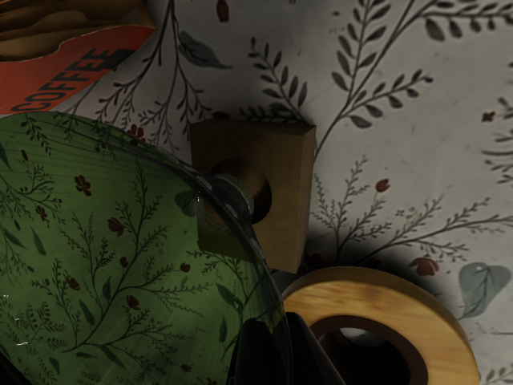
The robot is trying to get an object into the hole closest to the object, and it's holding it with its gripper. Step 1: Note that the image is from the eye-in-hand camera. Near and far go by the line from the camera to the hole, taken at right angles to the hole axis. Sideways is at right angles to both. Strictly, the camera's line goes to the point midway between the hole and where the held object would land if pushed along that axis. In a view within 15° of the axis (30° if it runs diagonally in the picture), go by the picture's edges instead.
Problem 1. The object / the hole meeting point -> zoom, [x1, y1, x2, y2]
[20, 65, 340, 385]
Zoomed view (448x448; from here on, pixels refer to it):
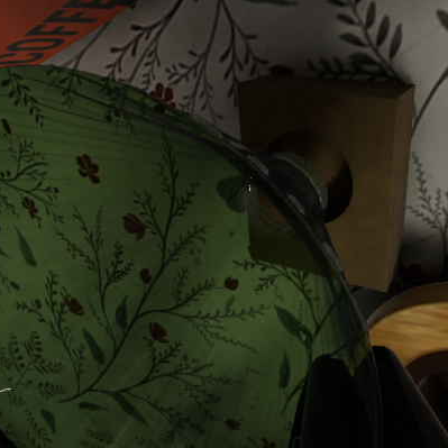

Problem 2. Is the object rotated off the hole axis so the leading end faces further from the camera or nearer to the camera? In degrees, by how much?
further, 6.0 degrees

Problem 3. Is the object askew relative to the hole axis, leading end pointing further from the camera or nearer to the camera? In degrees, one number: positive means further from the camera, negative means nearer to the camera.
+6.0

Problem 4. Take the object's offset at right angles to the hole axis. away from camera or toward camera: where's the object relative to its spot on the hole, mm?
away from camera, 4.4 mm

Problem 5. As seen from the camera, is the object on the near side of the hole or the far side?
far
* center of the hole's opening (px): (305, 179)
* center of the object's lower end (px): (287, 193)
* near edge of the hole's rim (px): (340, 150)
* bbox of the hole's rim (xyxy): [261, 130, 352, 224]
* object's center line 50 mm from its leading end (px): (205, 266)
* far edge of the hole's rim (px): (274, 204)
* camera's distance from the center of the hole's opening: 14.7 cm
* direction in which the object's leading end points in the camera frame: [0.29, -0.31, 0.90]
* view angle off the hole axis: 34.1 degrees
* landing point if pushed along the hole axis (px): (297, 185)
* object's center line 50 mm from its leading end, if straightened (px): (190, 272)
